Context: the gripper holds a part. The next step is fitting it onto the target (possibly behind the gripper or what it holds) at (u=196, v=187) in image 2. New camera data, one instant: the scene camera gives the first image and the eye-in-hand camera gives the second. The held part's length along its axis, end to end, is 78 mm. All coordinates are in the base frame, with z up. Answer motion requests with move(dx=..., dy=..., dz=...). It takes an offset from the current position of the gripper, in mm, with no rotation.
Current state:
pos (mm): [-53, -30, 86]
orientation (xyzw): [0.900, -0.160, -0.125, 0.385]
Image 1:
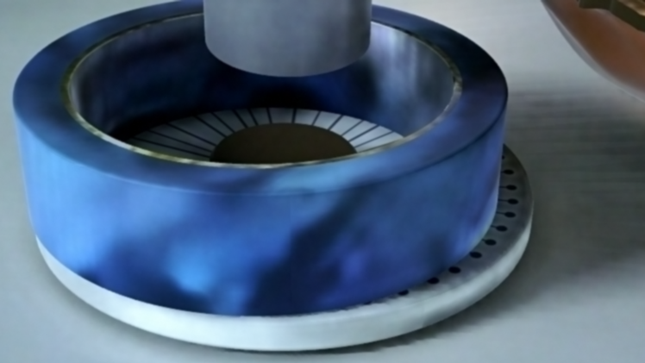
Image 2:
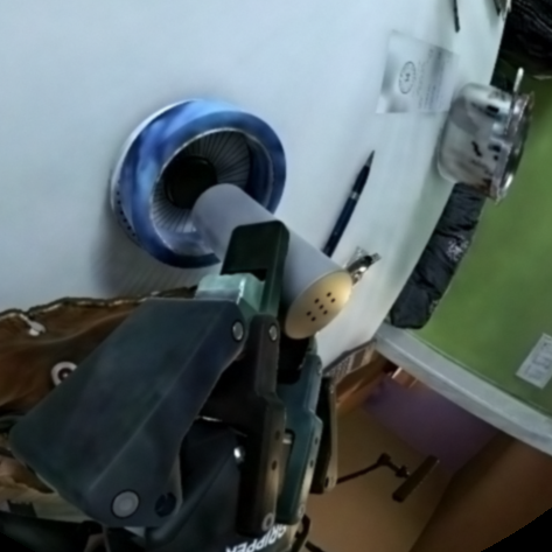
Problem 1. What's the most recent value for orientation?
[0.900, -0.160, -0.125, 0.385]
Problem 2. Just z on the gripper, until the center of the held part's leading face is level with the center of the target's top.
move(dx=0, dy=0, dz=-23)
